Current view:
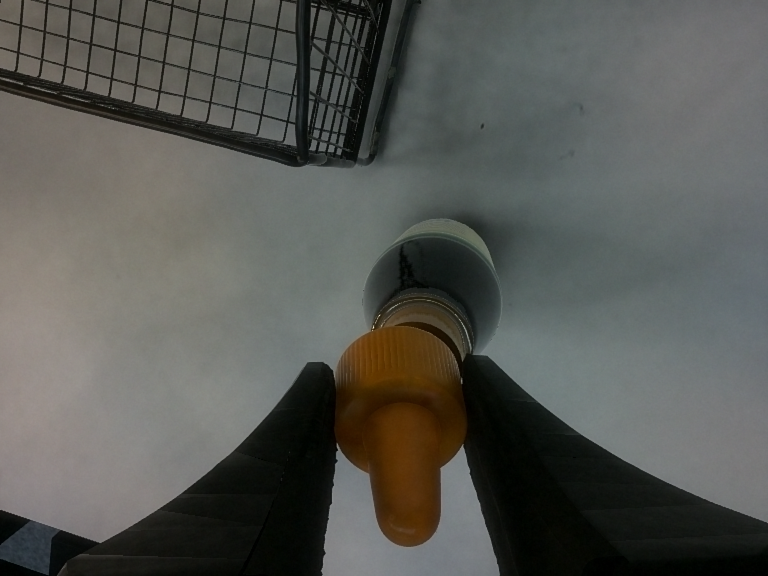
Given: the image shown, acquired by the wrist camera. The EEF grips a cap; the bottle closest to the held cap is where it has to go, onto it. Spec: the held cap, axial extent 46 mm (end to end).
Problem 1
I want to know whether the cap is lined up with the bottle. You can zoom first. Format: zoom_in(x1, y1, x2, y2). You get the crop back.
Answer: zoom_in(220, 240, 530, 550)
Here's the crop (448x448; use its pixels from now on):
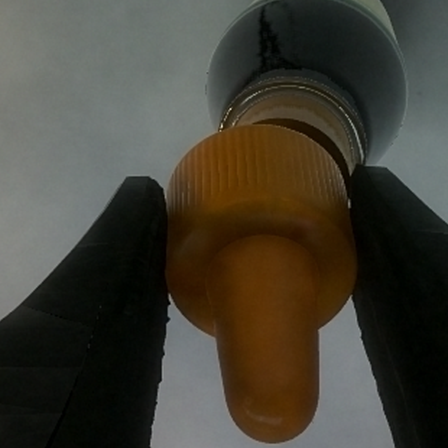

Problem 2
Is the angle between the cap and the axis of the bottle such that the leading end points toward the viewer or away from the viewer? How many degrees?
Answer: Toward, 10°

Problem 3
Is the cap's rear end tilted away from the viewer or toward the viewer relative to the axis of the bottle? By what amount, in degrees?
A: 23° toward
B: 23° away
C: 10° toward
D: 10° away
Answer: D

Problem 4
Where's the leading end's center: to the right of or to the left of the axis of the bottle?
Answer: Left

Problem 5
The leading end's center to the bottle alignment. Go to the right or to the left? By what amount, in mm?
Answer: Right, 4 mm

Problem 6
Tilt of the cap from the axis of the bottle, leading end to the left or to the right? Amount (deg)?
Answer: Left, 13°

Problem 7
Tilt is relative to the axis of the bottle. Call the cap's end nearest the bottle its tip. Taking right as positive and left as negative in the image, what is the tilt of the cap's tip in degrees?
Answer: -13°

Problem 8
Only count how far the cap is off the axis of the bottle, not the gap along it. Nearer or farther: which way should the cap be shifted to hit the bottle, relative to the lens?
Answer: Nearer

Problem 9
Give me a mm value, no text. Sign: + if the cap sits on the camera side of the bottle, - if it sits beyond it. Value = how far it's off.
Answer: -1
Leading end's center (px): [255, 199]
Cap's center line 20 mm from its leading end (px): [262, 278]
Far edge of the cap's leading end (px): [232, 267]
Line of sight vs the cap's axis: 36°
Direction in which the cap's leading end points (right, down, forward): [-0.03, -0.43, 0.90]
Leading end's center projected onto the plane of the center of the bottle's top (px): [260, 183]
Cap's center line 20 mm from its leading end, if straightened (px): [238, 251]
